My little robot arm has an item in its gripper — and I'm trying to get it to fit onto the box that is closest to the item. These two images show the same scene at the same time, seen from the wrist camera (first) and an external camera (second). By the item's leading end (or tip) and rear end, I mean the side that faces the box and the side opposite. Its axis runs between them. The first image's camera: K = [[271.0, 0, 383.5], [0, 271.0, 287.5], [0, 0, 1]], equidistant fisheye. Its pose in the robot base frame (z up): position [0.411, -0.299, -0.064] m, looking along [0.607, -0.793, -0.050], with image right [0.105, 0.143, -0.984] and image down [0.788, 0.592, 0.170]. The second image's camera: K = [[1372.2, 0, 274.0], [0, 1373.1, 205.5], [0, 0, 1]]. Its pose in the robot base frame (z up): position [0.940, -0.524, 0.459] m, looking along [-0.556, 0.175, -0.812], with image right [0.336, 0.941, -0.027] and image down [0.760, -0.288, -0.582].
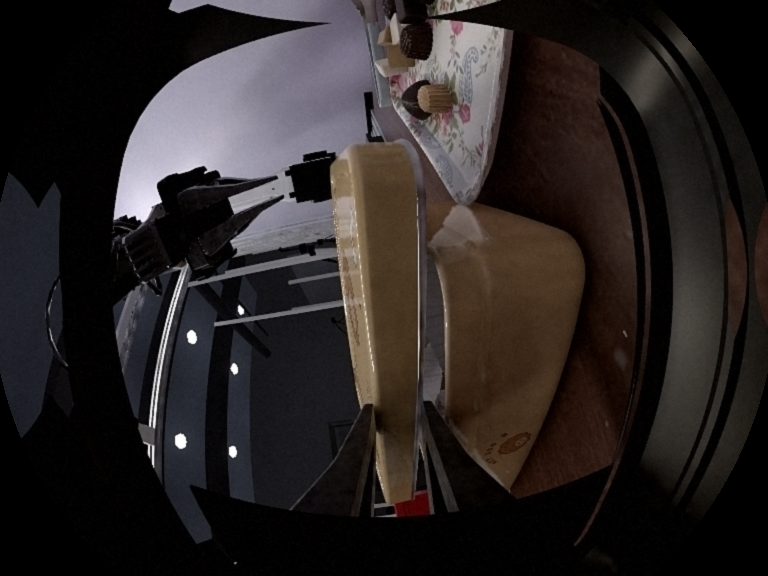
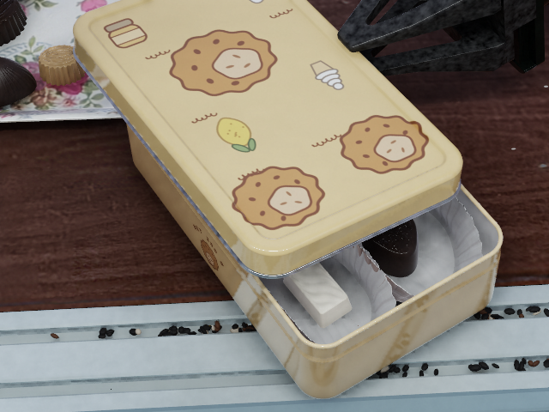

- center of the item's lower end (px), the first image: (384, 340)
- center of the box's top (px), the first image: (417, 382)
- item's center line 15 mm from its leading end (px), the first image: (357, 345)
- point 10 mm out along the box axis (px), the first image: (401, 385)
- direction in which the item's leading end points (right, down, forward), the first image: [0.97, -0.14, 0.19]
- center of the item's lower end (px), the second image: (258, 113)
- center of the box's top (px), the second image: (305, 163)
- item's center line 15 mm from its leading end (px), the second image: (259, 91)
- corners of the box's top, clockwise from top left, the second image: (112, 92), (297, 1), (516, 242), (314, 359)
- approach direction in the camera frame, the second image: [0.03, 0.58, 0.81]
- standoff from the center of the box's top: 1.5 cm
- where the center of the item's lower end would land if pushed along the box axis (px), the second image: (259, 132)
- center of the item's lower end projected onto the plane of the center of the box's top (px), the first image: (411, 335)
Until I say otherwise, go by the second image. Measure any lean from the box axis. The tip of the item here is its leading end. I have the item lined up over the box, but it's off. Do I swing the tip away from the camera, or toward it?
Away from the camera.
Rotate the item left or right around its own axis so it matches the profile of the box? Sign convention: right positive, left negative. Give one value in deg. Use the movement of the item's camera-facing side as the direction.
0.3
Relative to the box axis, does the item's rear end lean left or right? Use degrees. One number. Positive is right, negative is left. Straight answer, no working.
3.5
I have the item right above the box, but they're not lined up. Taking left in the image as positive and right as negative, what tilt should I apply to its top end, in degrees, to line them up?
3.5°
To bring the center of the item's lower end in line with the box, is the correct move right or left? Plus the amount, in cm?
right, 2.2 cm
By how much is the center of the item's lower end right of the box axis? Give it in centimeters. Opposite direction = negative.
-2.2
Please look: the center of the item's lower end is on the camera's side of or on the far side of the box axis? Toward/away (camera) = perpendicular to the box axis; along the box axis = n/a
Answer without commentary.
far side
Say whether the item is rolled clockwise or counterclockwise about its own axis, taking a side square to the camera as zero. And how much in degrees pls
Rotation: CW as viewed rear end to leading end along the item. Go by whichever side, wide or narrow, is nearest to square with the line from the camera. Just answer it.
counterclockwise, 33.1°
